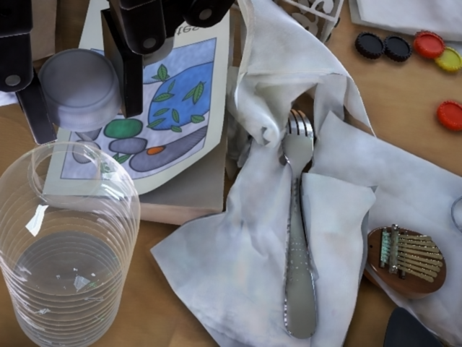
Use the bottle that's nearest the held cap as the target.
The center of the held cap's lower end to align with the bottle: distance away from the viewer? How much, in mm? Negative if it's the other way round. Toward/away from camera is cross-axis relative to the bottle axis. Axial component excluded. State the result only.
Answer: -18.5

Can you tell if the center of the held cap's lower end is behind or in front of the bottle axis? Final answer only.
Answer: Behind

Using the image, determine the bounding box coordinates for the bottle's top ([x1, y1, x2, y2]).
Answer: [27, 140, 104, 204]

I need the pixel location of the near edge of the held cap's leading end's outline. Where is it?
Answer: [82, 132]

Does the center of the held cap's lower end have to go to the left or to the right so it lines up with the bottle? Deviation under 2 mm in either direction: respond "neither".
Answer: Left

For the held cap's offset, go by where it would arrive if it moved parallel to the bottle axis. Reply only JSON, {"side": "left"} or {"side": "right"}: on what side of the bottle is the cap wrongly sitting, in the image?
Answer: {"side": "right"}

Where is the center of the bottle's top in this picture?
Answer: [66, 171]

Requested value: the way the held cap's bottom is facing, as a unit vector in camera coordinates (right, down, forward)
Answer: [-0.15, 0.44, 0.89]

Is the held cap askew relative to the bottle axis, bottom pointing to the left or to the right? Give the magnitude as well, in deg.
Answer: Right, 7°

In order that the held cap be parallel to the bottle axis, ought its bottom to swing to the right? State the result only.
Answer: No

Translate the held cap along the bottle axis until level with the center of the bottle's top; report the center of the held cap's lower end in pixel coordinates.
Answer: [81, 129]

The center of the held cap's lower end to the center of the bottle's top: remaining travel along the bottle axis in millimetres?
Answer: 20.5 mm

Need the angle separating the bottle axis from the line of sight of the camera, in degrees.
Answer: 29°

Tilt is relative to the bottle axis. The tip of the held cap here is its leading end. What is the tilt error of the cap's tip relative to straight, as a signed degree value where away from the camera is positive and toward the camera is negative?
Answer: +3°

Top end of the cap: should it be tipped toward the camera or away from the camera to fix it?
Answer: away

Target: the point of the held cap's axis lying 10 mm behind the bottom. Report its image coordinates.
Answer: [79, 81]
